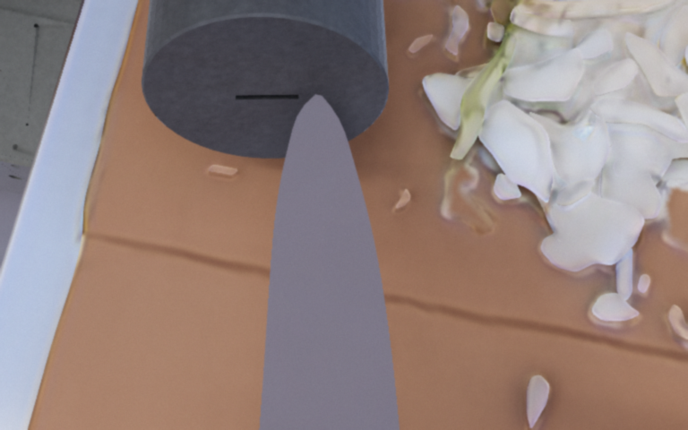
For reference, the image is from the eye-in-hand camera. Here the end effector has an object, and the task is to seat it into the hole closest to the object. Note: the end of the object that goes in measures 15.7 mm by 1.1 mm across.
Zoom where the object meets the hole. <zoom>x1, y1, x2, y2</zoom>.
<zoom>60, 0, 410, 350</zoom>
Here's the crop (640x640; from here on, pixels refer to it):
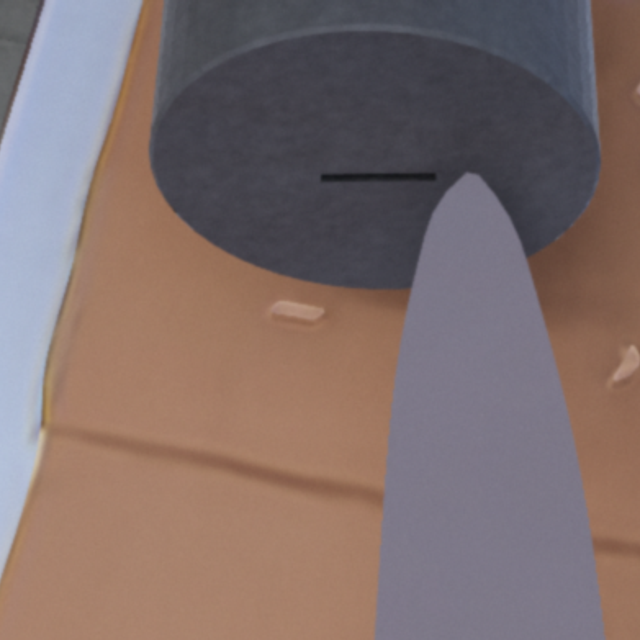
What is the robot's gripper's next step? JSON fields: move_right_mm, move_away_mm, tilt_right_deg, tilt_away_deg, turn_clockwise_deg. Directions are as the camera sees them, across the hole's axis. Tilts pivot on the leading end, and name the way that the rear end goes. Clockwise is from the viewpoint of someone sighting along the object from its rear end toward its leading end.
{"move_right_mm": -12.9, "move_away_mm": 9.5, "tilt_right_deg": 0, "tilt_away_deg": 21, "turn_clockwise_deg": -1}
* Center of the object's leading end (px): [470, 175]
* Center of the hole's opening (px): [377, 177]
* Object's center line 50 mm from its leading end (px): [477, 431]
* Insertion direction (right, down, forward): [-0.03, -0.89, 0.45]
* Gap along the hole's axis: 0.0062 m
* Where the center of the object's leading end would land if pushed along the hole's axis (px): [470, 138]
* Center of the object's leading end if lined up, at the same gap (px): [377, 213]
